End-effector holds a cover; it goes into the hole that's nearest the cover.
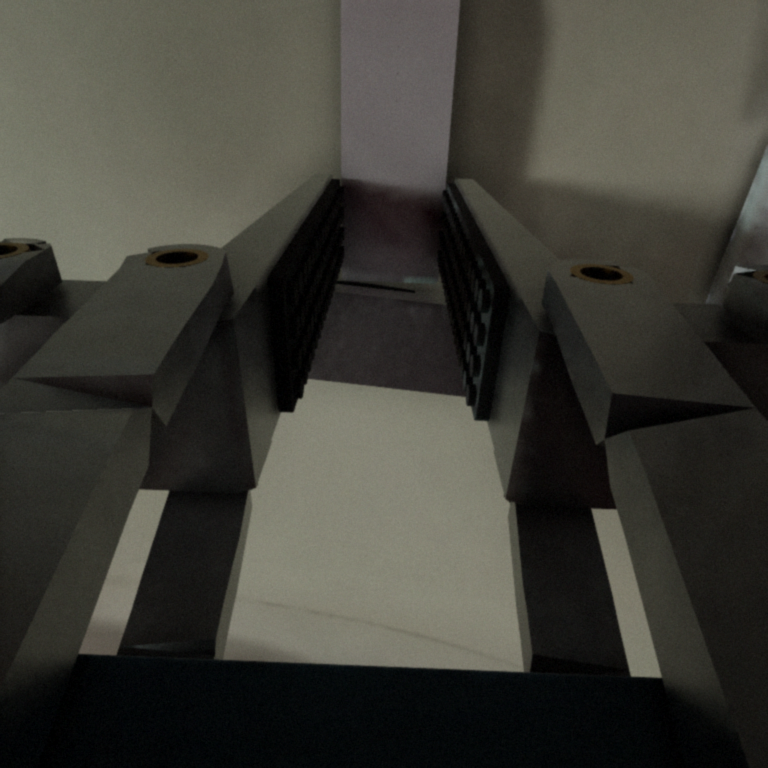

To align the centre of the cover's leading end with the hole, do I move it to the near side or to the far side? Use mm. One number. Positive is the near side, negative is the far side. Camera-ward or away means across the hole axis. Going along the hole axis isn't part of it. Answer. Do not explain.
+3
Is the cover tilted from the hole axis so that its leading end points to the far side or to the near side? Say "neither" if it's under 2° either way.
neither
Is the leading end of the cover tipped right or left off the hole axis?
right
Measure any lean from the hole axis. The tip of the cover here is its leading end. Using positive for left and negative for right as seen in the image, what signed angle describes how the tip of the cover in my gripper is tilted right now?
-5°
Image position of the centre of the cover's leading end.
[389, 281]
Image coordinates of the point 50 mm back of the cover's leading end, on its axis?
[398, 60]
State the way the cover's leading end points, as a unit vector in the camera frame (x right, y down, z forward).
[-0.03, 0.91, 0.41]
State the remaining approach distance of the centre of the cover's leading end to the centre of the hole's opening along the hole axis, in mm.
1 mm
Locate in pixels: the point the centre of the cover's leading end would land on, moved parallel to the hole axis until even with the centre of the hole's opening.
[389, 285]
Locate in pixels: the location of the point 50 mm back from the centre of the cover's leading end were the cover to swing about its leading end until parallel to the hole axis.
[416, 61]
